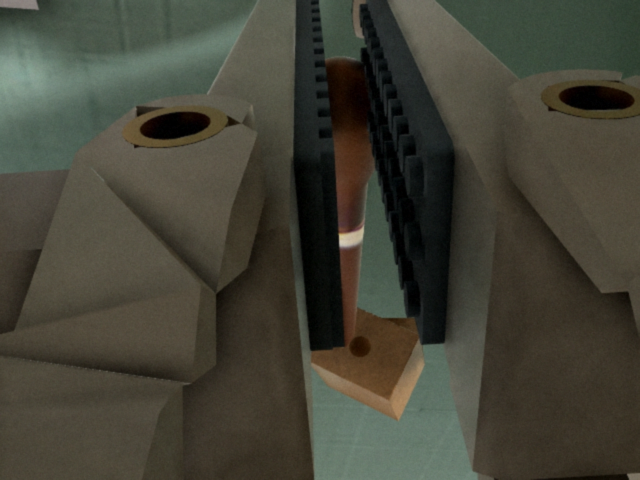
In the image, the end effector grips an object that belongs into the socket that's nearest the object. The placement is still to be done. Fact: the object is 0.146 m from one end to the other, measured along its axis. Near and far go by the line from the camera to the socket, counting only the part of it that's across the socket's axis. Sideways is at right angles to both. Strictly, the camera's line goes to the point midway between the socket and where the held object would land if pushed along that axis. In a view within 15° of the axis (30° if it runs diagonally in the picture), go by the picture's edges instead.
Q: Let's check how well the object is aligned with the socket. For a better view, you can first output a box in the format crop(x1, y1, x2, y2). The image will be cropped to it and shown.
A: crop(290, 300, 390, 400)
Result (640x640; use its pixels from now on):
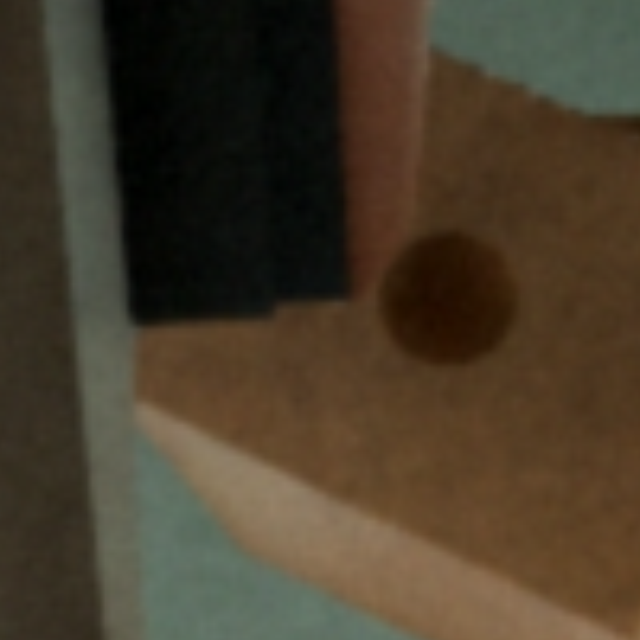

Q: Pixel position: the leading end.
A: [347, 270]

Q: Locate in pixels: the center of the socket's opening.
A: [448, 298]

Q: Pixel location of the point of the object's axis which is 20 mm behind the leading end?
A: [345, 167]

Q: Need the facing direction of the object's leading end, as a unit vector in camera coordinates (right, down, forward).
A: [0.04, 0.39, 0.92]

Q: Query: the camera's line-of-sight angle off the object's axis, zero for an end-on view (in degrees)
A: 14.2

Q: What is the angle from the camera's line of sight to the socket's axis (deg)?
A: 16.0

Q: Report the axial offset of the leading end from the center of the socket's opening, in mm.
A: 16.3

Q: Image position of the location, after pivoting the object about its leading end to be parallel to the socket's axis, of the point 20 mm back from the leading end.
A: [288, 163]

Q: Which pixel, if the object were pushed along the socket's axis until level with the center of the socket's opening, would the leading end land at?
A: [388, 345]

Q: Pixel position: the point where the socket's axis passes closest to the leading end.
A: [411, 220]

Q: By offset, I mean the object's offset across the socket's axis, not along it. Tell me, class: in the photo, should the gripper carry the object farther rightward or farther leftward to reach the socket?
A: It should carry it farther rightward.

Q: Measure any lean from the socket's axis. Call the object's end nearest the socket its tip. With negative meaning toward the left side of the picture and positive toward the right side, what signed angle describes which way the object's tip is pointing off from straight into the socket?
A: -6.8°

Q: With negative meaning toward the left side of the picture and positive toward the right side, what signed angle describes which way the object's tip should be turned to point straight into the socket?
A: +6.8°

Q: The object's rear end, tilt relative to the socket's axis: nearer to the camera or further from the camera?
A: Nearer

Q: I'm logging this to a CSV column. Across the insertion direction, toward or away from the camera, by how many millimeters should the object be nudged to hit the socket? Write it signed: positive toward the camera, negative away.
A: -0.8

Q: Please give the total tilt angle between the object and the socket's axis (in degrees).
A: 8.0
